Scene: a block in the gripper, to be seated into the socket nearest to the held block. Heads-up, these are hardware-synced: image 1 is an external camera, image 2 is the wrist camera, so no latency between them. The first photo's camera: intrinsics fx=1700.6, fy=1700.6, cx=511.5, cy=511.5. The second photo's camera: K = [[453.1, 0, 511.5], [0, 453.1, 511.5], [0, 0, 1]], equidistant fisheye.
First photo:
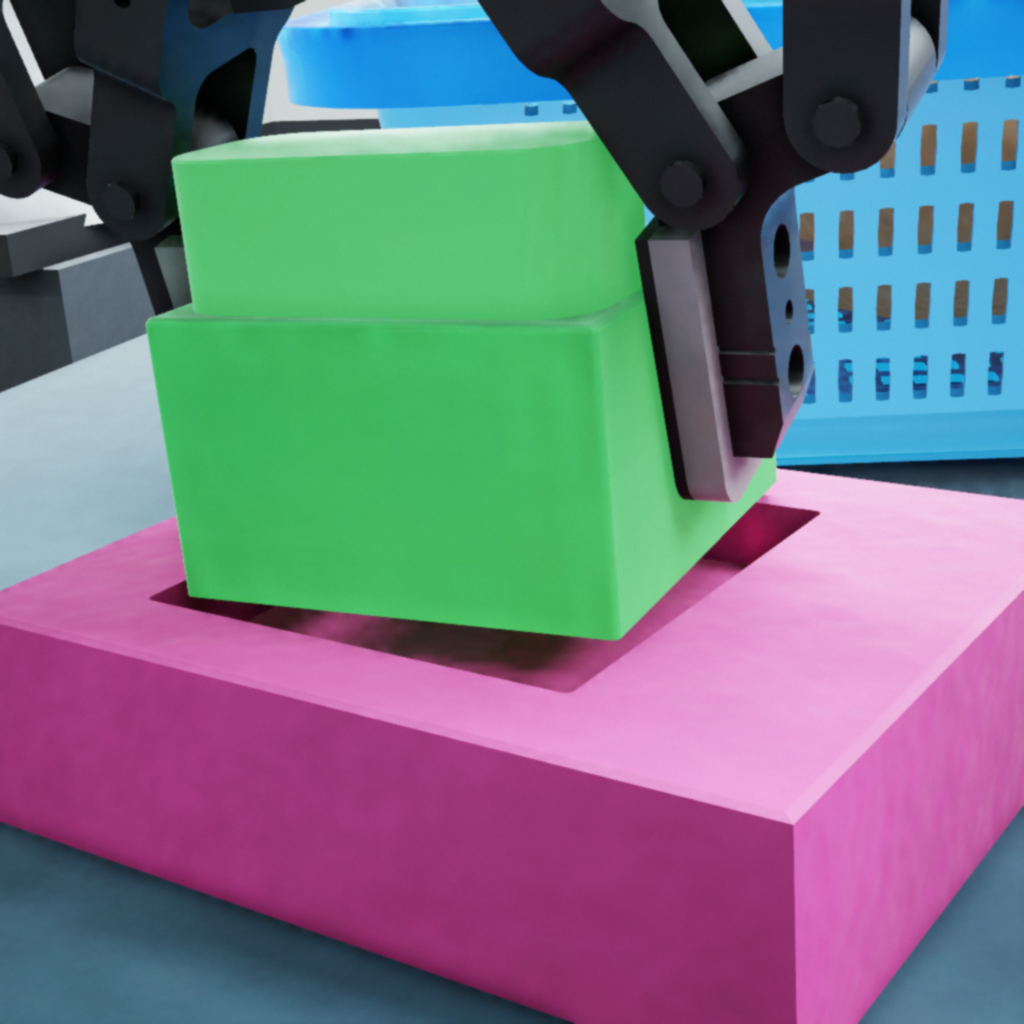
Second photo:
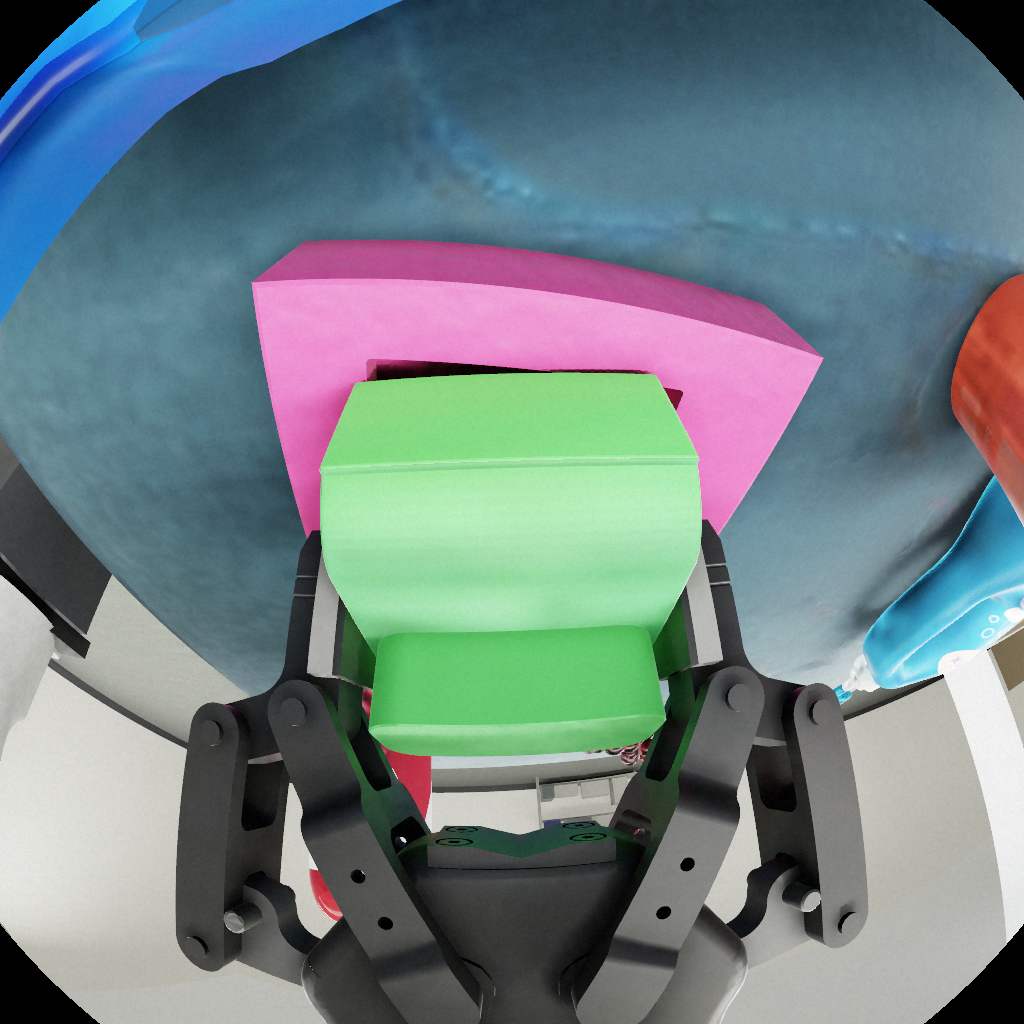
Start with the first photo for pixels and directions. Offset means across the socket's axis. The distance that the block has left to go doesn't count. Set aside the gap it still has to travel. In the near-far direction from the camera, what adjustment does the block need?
Move it nearer the camera.
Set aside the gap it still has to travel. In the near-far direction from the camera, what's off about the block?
It's too far from the camera.
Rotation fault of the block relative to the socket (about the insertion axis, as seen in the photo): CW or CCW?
CCW
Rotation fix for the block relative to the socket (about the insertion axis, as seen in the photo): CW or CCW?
CW
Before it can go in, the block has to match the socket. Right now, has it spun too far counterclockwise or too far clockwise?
counterclockwise
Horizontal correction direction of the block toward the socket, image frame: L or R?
L
